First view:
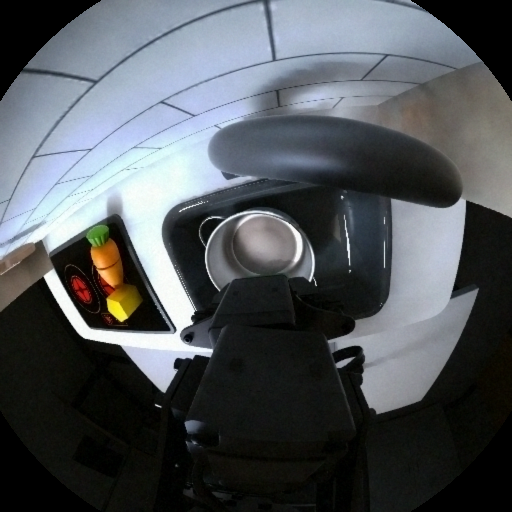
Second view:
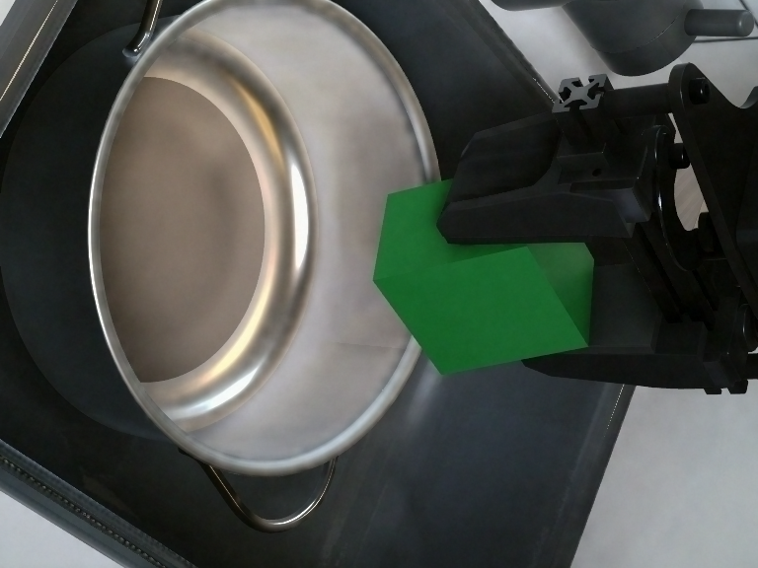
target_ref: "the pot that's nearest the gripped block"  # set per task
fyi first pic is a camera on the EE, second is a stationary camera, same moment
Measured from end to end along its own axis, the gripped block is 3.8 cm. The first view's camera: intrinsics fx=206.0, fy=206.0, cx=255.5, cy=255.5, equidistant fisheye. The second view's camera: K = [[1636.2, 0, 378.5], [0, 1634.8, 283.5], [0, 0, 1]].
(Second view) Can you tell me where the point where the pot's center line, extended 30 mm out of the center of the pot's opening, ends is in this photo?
[375, 233]
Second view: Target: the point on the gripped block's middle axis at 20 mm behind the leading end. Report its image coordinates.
[491, 268]
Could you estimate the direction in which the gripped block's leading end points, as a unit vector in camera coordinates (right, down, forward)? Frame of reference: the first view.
[0.09, -0.07, 0.99]
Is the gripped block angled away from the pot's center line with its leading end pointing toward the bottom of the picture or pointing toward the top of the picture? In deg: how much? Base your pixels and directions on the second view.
13° down
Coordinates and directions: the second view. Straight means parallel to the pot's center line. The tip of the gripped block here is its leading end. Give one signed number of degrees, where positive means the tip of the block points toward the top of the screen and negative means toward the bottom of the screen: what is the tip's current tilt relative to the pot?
-13
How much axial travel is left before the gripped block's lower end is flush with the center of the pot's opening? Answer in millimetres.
36.4 mm
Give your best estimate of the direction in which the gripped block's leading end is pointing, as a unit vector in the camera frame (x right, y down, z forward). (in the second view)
[-0.89, 0.20, 0.42]
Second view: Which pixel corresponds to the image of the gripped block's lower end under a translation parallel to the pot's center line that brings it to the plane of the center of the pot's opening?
[306, 280]
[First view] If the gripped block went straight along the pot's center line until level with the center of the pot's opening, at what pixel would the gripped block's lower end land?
[271, 269]
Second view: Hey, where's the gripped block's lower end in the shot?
[414, 285]
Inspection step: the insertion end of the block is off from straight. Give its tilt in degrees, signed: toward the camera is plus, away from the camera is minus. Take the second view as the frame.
17°
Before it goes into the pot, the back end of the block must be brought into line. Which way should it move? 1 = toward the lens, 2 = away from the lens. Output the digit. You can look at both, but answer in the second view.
1
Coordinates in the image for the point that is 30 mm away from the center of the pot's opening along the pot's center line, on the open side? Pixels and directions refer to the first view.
[254, 280]
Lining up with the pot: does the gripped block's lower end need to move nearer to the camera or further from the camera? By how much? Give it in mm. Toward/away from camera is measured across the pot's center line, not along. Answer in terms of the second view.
7.5 mm nearer
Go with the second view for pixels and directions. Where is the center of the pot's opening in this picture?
[286, 232]
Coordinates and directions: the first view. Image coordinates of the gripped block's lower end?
[268, 288]
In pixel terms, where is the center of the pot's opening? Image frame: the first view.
[258, 266]
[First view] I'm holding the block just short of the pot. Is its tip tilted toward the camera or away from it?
Away from the camera.
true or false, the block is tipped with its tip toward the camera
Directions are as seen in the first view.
false
